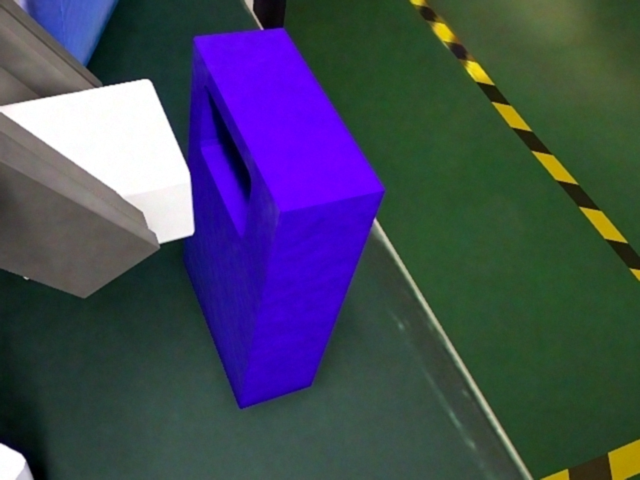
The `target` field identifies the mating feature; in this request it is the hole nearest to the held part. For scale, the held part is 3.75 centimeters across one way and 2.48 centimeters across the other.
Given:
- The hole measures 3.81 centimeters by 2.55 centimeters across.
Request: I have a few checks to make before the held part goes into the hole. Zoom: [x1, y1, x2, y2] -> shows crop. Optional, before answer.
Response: [50, 0, 400, 350]
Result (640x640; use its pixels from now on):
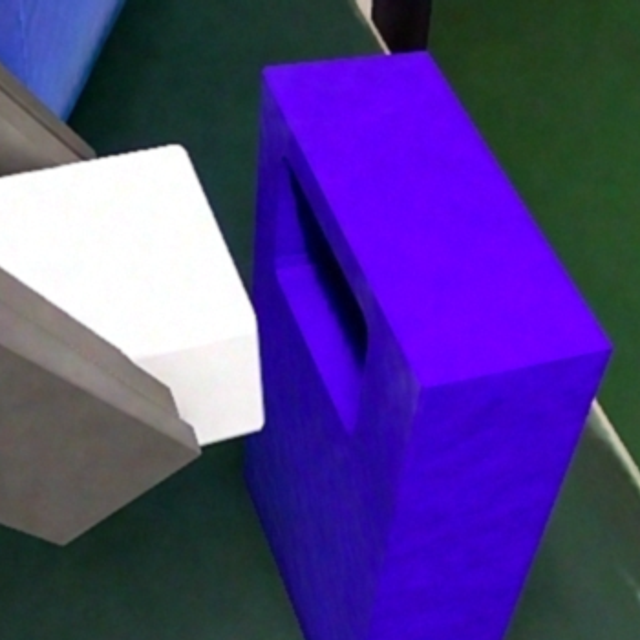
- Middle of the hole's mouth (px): (316, 296)
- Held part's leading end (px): (224, 285)
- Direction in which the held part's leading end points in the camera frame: [0.91, -0.26, 0.31]
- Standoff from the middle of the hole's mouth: 14.0 mm
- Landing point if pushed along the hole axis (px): (316, 270)
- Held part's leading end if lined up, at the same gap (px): (225, 311)
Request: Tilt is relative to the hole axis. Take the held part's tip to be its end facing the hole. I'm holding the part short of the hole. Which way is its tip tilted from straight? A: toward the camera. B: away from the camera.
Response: A
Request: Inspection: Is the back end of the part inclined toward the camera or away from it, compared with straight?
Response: The back end is inclined 4° away from the camera.
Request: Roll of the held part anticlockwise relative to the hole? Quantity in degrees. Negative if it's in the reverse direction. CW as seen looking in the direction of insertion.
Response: +1
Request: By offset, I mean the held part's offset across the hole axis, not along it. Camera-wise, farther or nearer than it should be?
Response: Nearer
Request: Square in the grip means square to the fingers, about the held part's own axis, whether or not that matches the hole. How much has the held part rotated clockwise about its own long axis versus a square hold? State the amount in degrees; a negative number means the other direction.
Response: 0
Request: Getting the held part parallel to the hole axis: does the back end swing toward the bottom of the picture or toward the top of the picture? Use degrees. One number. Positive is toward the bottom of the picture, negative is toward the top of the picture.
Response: -3
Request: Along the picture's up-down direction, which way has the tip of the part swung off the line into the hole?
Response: Upward
